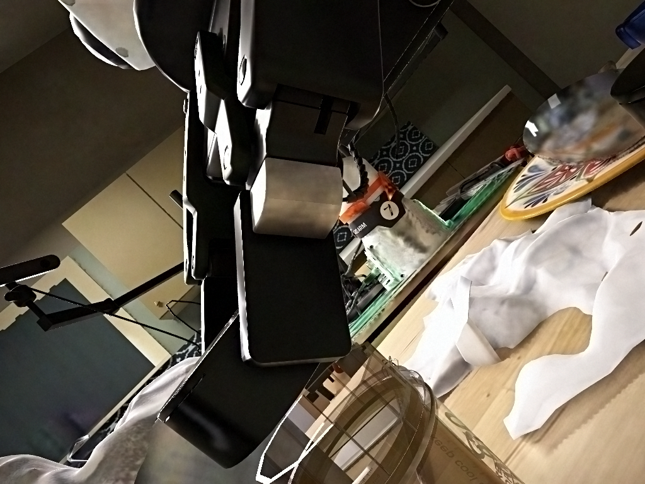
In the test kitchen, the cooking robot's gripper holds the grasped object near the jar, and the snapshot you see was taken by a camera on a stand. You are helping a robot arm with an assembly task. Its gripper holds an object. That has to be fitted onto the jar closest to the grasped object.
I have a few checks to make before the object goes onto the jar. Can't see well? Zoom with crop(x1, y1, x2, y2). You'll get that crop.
crop(170, 154, 500, 484)
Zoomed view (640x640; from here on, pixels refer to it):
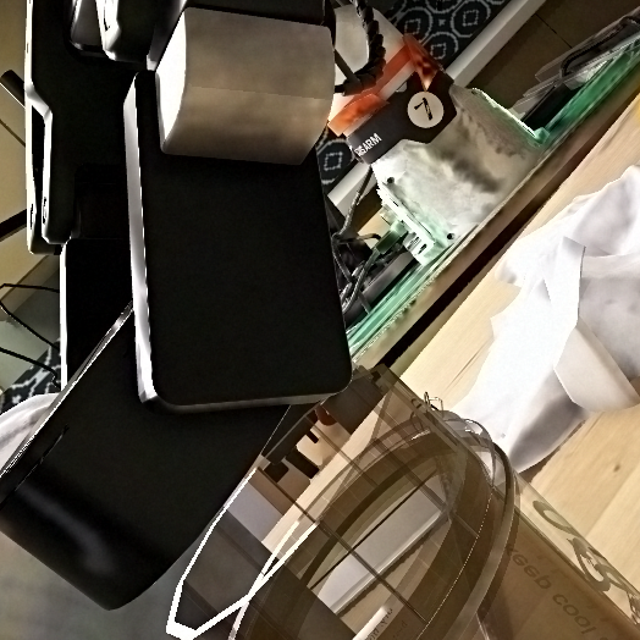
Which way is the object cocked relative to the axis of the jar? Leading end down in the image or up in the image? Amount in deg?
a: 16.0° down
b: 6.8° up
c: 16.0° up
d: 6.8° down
b
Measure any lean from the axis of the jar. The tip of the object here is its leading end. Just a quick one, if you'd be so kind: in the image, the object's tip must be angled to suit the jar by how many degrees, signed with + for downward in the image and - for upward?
+6.8°
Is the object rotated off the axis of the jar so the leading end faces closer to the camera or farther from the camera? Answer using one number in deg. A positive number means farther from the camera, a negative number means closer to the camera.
+3.7
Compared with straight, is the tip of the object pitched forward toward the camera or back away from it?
The tip is pitched back away from the camera.
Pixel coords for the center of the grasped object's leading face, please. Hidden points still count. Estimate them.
(221, 426)
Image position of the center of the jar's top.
(281, 486)
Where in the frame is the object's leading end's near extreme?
(258, 459)
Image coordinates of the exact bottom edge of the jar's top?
(165, 627)
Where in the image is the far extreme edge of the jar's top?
(257, 463)
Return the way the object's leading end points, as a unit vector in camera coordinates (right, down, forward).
[0.78, 0.62, 0.08]
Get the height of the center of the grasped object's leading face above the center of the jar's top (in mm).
11 mm
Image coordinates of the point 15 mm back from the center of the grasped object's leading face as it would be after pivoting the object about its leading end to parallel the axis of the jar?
(142, 349)
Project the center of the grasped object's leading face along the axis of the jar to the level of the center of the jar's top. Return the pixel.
(281, 485)
